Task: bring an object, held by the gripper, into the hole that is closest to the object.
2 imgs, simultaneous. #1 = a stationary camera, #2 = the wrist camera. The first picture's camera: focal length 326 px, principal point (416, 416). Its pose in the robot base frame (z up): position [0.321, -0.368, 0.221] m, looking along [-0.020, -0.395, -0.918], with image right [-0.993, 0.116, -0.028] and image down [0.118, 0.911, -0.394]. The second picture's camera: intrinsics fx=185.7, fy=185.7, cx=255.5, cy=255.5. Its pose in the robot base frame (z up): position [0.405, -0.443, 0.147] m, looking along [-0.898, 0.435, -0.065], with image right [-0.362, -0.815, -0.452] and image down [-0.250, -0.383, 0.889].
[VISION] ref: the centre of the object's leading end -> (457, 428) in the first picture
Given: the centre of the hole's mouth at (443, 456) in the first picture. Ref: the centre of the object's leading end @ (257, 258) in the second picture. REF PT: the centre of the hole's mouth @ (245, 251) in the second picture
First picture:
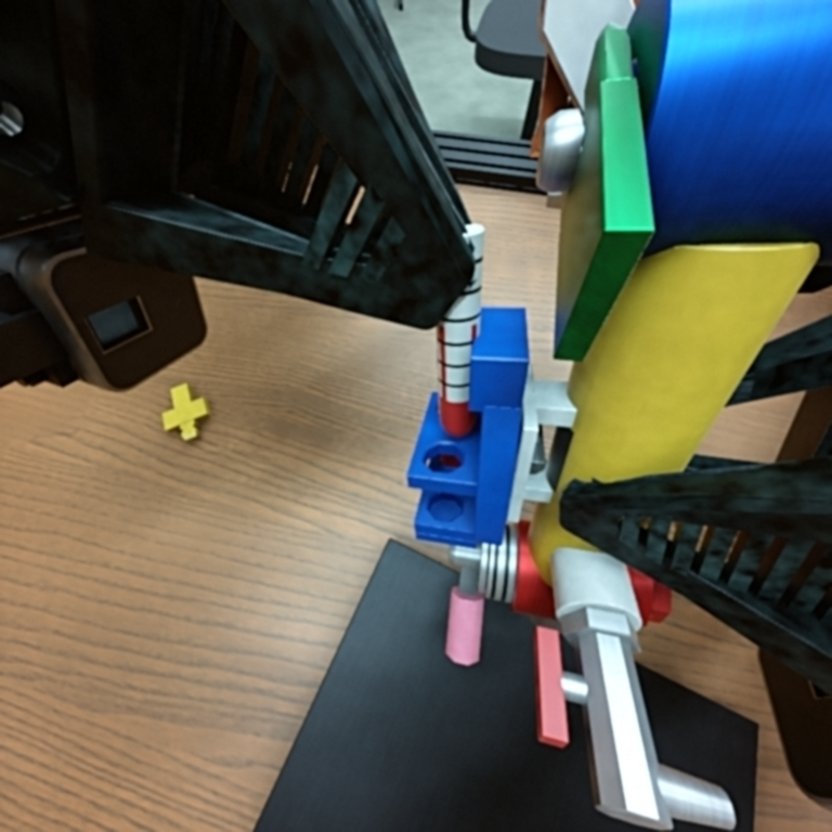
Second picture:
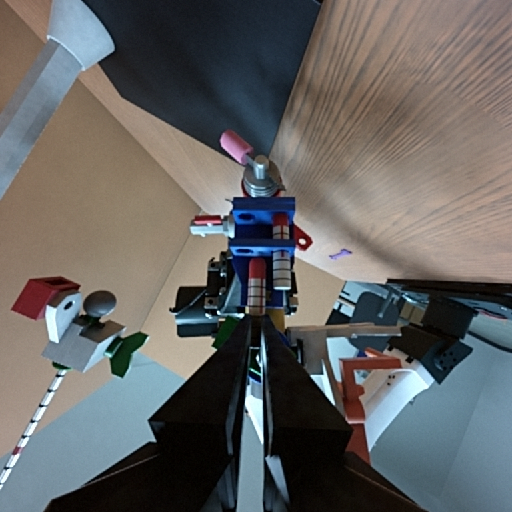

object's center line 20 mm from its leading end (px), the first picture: (457, 361)
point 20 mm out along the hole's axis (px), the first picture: (441, 392)
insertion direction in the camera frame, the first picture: [0.07, 0.77, 0.63]
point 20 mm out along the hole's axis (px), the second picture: (243, 287)
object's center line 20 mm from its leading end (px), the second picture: (256, 294)
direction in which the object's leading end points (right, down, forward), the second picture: [0.03, -0.97, 0.26]
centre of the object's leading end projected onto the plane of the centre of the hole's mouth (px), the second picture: (257, 252)
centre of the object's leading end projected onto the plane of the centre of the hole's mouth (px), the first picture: (457, 438)
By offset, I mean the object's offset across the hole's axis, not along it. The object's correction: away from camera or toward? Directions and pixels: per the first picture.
Toward the camera.
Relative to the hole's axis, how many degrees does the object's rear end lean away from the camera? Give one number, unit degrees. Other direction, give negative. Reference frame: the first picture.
0
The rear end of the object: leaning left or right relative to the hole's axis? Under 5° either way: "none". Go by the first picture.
none
